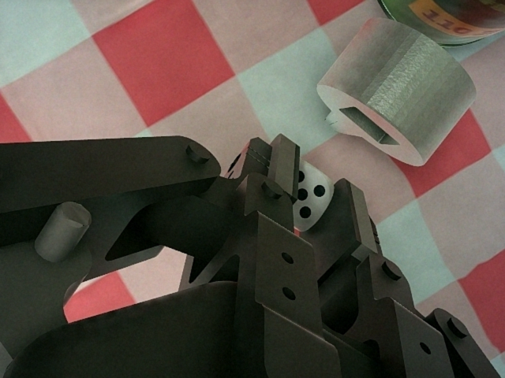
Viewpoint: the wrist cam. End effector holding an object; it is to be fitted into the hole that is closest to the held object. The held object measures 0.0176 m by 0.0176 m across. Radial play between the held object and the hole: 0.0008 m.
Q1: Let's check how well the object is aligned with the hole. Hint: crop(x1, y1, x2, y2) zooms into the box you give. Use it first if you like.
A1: crop(230, 0, 440, 210)
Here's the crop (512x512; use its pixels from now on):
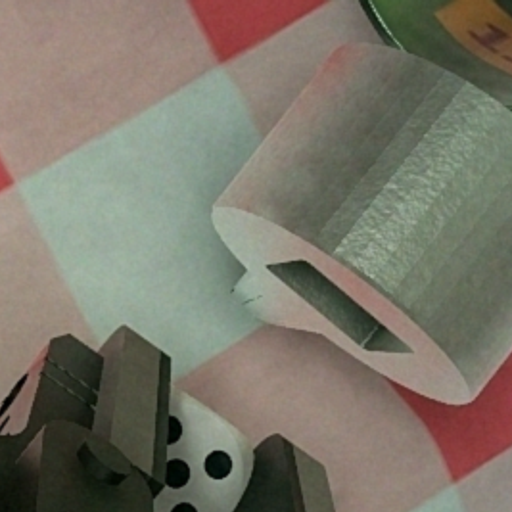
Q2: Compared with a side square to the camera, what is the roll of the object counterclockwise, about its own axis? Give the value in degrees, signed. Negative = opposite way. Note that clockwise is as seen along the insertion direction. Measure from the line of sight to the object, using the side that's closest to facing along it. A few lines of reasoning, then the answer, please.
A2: Across its leading end, its midline runs from x=139, y=370 to x=251, y=449
Square to the camera, that would run from x=136, y=372 to x=255, y=449
So it's rolled about 14° clockwise
So: -14
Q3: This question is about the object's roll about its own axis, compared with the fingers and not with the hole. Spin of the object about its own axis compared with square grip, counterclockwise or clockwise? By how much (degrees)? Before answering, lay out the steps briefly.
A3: Across its leading end, its midline runs from x=139, y=370 to x=251, y=449
Square in the fingers, that would run from x=139, y=370 to x=250, y=449
So it's rolled about 1° counterclockwise
So: 1° counterclockwise
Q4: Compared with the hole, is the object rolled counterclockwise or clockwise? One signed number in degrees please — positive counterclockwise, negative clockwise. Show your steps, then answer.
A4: Across its leading end, its midline runs from x=139, y=370 to x=251, y=449
Matched to the hole, that would run from x=138, y=370 to x=251, y=449
So it's rolled about 1° clockwise
So: -1
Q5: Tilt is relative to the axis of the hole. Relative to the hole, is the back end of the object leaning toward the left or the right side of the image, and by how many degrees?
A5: Toward the right side, 5 degrees
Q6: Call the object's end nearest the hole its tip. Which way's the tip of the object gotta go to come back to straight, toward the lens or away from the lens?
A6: Toward
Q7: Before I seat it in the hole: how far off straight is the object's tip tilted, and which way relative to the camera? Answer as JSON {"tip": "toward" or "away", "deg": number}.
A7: {"tip": "away", "deg": 3}
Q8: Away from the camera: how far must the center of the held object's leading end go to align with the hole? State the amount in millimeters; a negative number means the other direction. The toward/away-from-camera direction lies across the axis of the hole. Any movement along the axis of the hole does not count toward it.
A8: +13.5
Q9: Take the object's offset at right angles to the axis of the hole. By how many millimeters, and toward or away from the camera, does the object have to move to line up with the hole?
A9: 13.5 mm away from the camera.
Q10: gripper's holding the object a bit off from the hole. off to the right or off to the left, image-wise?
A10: to the left
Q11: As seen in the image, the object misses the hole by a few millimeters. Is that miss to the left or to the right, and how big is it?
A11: To the left, 6.1 mm
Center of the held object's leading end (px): x=195, y=410
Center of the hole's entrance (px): x=336, y=307
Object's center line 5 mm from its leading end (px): x=173, y=443
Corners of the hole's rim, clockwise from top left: x=262, y=265, x=304, y=258, x=417, y=354, x=365, y=350
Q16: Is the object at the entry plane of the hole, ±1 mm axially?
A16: No
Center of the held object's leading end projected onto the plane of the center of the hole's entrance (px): x=312, y=260
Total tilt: 6°
